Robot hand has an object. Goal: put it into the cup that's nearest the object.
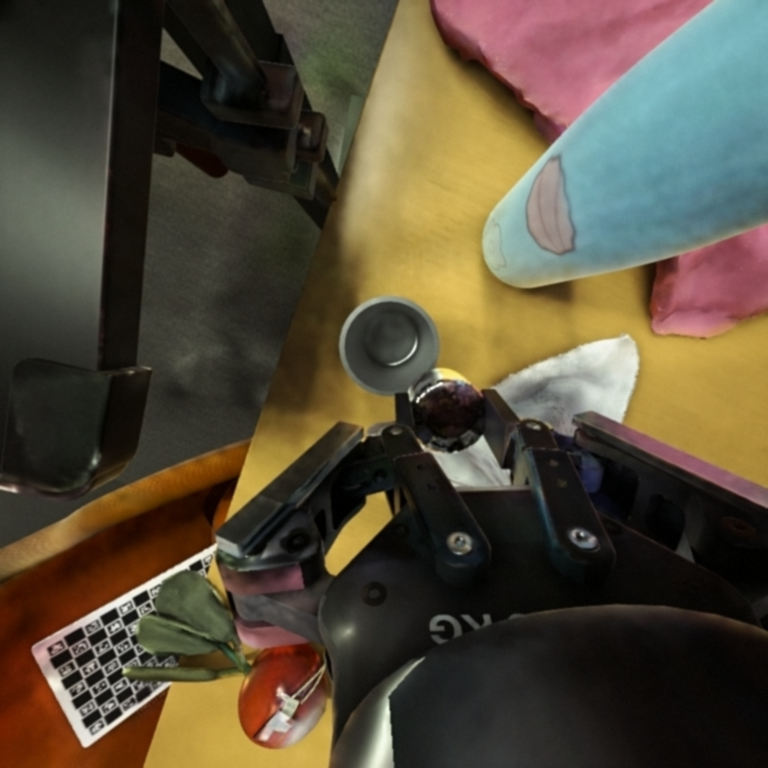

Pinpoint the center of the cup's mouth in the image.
[389, 347]
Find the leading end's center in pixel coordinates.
[439, 401]
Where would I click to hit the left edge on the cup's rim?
[344, 347]
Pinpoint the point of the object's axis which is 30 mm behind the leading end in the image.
[448, 417]
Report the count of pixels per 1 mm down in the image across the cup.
1.7
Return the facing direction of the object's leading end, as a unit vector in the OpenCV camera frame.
[0.03, -0.21, 0.98]
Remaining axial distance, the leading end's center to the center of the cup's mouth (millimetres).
Unclear when looking along the axis: roughly 3 to 23 mm. A look from the side would help.
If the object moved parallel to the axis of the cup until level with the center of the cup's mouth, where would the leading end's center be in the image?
[437, 396]
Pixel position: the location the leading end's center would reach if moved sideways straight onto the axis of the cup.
[388, 349]
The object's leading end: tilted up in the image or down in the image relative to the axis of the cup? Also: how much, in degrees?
0°
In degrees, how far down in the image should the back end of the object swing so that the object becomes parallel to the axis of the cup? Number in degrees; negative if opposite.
0
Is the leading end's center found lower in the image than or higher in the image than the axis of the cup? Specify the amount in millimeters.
Lower, 28.9 mm
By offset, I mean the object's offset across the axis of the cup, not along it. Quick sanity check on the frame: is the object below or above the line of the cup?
Below
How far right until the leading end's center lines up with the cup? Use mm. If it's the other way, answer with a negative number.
-28.5
